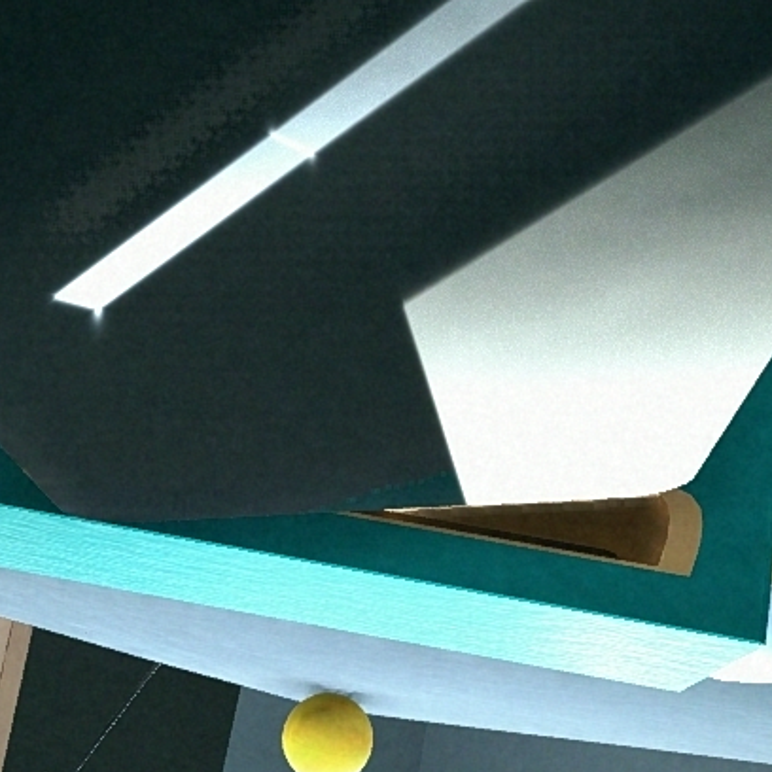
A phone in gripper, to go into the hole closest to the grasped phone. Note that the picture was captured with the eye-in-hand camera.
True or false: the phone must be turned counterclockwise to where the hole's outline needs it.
False
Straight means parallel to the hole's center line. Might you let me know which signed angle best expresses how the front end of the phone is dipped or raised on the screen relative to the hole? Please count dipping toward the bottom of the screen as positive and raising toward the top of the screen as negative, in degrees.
+2°
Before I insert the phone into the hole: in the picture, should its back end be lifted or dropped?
Dropped
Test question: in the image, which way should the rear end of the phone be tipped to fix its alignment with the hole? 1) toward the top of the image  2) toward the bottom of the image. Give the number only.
2
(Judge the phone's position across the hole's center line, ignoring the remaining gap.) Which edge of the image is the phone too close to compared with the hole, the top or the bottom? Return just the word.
bottom
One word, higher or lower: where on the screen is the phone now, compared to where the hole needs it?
lower
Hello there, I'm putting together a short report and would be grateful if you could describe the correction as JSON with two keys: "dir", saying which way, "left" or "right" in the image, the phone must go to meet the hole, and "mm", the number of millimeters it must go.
{"dir": "left", "mm": 1.1}
